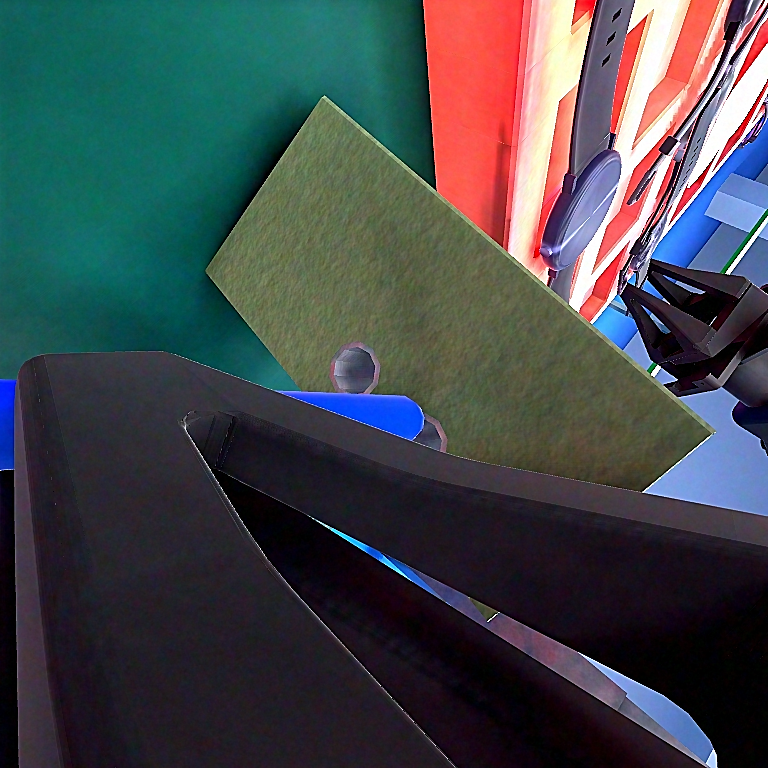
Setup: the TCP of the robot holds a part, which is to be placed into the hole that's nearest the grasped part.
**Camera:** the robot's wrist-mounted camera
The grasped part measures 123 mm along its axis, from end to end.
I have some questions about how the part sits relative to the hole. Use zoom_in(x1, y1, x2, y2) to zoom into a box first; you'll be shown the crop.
zoom_in(340, 320, 520, 500)
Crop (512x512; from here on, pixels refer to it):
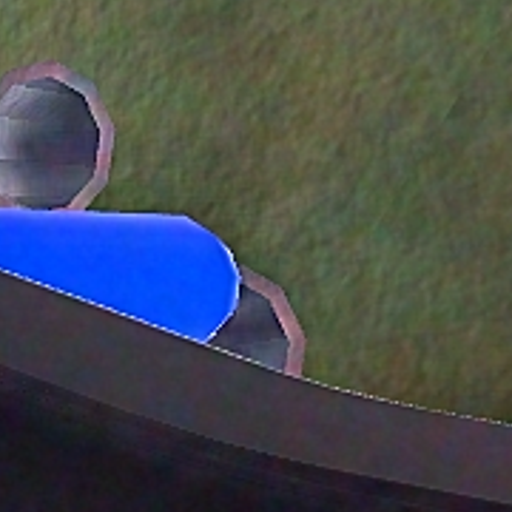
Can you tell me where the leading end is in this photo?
(202,284)
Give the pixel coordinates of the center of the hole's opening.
(220,350)
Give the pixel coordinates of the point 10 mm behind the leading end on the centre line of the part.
(82,286)
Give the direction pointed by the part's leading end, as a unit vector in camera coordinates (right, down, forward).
[0.67, 0.04, 0.74]
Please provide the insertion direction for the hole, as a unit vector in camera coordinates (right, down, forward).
[0.46, 0.04, 0.89]
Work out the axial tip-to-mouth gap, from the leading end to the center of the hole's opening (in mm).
9 mm
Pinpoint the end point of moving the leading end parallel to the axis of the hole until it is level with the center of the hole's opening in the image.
(261,280)
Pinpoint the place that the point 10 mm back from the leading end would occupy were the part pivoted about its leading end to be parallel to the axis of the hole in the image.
(122,289)
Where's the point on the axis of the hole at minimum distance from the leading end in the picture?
(158,360)
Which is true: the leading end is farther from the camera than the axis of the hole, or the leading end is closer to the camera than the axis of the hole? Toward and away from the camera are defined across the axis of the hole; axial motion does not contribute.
closer
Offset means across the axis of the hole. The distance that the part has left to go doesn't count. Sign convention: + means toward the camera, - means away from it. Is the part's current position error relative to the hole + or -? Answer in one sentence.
The error is +.
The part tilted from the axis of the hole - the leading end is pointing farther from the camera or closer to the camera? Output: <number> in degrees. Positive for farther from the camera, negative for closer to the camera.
-15
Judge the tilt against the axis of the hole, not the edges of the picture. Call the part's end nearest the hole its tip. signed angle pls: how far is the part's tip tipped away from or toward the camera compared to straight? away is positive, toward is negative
-15°
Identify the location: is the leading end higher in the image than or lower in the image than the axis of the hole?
higher
